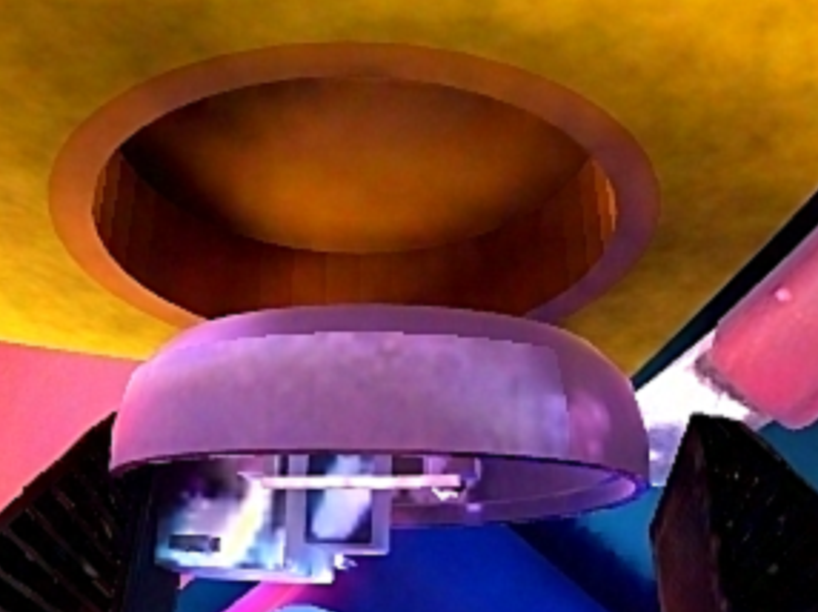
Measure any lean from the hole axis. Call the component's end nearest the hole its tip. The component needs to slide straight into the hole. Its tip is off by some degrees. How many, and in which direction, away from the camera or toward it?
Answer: 9 degrees, toward the camera.
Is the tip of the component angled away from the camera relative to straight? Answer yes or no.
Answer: no
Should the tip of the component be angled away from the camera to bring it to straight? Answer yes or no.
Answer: yes
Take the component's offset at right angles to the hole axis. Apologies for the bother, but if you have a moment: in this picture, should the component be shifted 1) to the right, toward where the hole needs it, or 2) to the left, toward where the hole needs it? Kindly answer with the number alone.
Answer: 2
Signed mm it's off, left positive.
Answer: -3.8 mm
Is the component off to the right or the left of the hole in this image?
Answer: The right
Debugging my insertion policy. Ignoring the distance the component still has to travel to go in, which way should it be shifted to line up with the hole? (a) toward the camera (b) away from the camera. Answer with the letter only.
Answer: a
